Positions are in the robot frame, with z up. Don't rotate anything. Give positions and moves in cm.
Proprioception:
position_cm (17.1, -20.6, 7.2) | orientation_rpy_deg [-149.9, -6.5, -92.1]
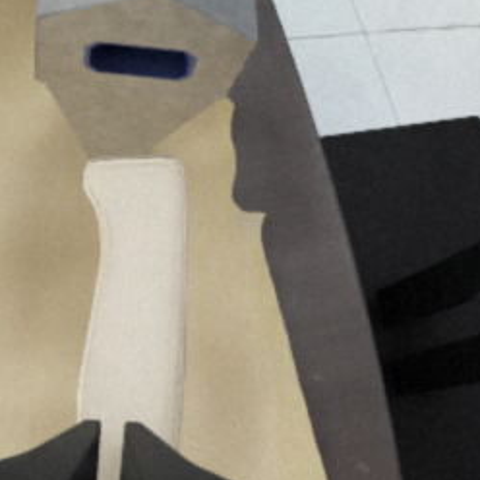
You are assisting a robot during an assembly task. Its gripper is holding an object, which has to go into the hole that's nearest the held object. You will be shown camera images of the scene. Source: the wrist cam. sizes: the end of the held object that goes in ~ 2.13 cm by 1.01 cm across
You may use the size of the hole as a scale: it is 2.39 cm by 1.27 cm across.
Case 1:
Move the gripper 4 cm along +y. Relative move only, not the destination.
(0.0, 4.0, 0.0)
